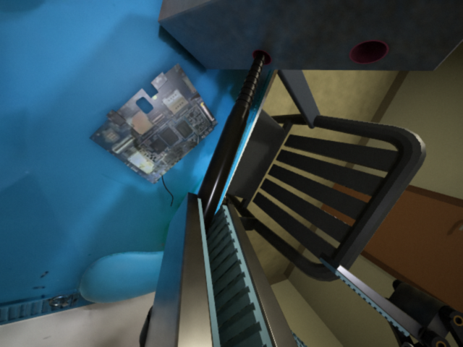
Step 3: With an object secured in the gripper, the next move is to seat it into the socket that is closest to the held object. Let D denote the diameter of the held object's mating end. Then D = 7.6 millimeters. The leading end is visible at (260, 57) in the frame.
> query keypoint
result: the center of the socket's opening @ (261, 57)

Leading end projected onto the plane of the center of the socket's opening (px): (261, 55)
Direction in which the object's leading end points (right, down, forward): [0.34, -0.94, 0.08]
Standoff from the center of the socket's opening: 1.2 mm

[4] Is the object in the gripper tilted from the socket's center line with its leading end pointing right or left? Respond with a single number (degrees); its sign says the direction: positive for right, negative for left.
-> -1

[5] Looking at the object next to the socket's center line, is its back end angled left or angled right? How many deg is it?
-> 1° right

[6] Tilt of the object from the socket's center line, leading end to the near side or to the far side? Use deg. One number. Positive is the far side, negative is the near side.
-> 15
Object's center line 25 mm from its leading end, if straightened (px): (244, 98)

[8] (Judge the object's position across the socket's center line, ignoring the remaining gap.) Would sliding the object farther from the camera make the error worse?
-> No

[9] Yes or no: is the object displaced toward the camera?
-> Yes
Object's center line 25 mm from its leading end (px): (247, 93)
